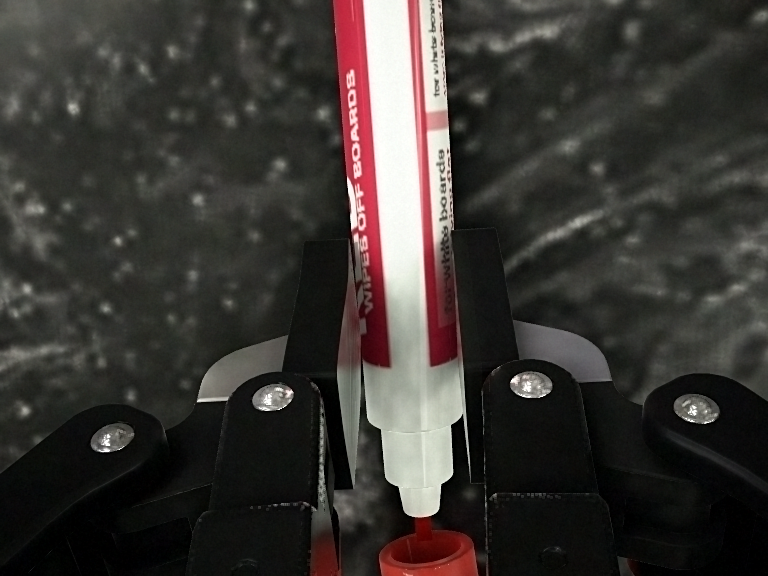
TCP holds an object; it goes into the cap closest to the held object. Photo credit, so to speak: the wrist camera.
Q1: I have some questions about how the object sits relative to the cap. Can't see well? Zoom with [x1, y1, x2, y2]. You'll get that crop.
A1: [290, 296, 570, 576]
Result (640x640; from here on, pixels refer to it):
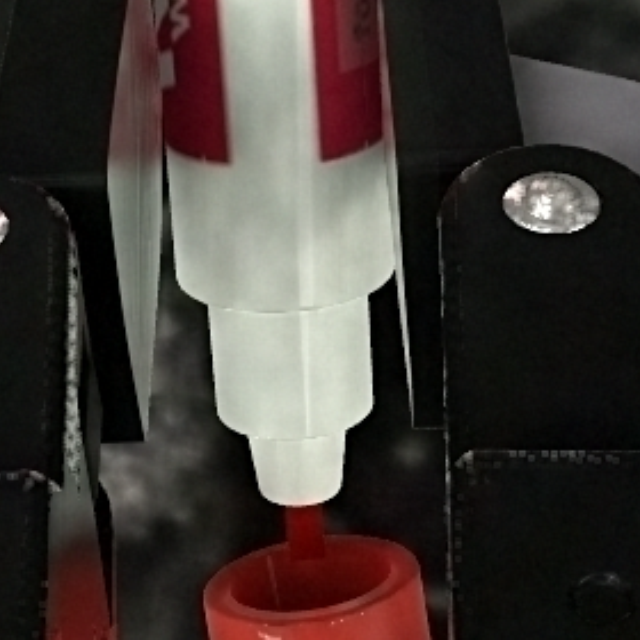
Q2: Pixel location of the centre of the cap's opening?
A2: (310, 576)
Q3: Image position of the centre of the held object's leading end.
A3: (305, 551)
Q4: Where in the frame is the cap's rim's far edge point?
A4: (305, 546)
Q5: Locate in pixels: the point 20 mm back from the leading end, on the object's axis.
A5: (289, 314)
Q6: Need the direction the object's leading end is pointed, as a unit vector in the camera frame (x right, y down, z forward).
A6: [0.07, 0.97, 0.22]
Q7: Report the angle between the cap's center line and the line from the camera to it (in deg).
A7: 68
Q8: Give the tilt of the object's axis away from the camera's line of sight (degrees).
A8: 62
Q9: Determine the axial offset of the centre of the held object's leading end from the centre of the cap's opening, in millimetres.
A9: 1.5
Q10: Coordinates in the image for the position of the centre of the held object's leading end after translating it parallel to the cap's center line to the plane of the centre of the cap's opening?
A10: (308, 569)
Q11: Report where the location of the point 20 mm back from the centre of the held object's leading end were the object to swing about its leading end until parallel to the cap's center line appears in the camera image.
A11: (266, 306)
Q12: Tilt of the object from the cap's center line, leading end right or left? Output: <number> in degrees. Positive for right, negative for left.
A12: -5
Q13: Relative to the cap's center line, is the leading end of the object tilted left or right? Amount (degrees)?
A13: 5° left
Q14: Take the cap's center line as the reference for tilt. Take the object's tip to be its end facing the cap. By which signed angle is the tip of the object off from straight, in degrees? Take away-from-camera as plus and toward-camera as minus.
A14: +7°
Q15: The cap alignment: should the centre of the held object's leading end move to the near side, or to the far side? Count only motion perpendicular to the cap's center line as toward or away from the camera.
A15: near side
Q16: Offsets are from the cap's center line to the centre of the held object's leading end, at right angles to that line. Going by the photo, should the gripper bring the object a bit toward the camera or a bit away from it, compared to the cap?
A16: A bit toward the camera, 1.6 mm.
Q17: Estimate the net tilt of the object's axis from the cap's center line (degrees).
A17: 9
